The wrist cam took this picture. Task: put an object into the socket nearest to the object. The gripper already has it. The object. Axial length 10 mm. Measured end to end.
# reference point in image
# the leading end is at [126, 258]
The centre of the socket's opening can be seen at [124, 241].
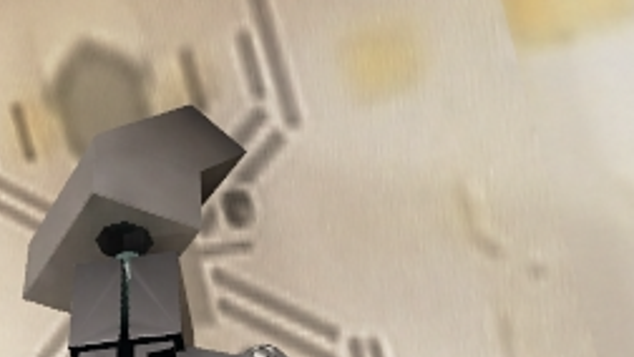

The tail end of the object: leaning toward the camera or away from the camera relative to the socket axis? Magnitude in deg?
Hard to tell from this view: probably between 11 deg toward and 18 deg away. I'd look again from closer, or from another side.
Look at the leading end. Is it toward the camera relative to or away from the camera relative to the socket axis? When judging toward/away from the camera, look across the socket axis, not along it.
away
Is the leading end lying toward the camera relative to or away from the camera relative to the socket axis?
away
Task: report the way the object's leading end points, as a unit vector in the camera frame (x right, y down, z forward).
[-0.10, -0.74, 0.67]
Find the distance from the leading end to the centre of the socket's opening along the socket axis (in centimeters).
0.10 cm
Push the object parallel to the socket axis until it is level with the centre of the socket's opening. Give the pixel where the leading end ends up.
[126, 253]
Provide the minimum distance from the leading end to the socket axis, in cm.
0.31 cm
